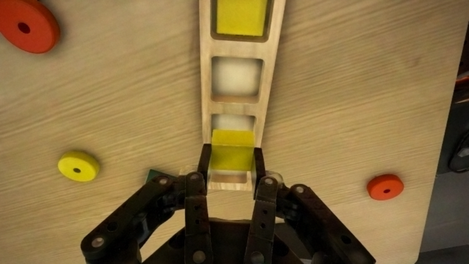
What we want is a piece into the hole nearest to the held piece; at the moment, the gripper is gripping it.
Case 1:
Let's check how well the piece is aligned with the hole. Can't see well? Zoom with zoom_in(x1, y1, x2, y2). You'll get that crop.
zoom_in(200, 70, 300, 170)
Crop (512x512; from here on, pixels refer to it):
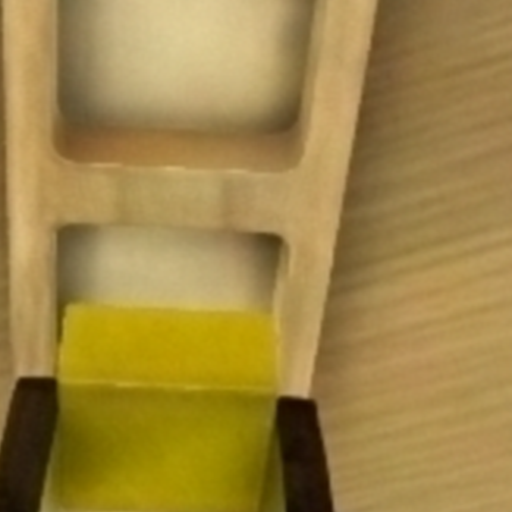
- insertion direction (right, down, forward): [-0.01, -0.64, 0.77]
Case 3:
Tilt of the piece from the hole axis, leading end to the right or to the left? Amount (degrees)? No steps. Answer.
2° right
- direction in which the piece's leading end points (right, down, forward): [0.02, -0.71, 0.70]
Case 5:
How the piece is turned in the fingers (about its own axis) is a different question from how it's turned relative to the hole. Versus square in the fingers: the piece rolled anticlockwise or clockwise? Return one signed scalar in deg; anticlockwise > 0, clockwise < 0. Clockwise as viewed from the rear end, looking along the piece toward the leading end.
1
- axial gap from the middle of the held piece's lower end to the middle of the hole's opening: 19.5 mm
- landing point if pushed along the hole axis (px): (166, 296)
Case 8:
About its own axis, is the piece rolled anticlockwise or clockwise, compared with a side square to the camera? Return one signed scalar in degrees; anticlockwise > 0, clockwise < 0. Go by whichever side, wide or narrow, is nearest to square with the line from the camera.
-1
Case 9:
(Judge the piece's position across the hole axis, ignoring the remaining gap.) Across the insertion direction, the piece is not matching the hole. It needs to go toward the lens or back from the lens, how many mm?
Back from the lens, 5.2 mm.
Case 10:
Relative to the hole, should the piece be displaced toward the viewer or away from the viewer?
Away from the viewer
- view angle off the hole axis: 40°
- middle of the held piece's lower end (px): (166, 374)
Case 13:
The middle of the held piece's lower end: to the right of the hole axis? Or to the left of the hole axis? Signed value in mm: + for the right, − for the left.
0.1
